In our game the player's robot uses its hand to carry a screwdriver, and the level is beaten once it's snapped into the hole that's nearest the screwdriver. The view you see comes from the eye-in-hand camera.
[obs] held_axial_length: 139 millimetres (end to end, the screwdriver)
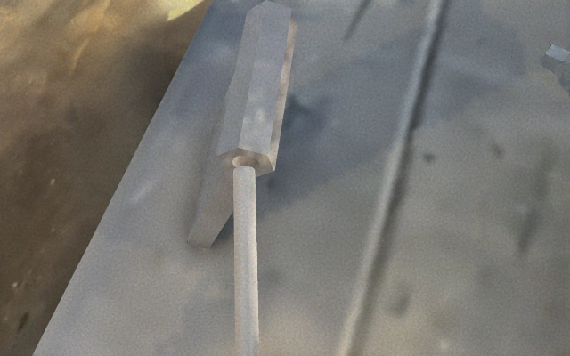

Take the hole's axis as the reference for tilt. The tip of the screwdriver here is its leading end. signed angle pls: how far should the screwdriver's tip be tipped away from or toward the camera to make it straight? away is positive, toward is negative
+8°

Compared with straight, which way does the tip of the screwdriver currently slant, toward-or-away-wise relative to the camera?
Toward the camera

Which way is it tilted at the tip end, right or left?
left

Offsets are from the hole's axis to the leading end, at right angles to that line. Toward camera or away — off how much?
11 mm toward the camera.

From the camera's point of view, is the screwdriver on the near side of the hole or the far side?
The near side.
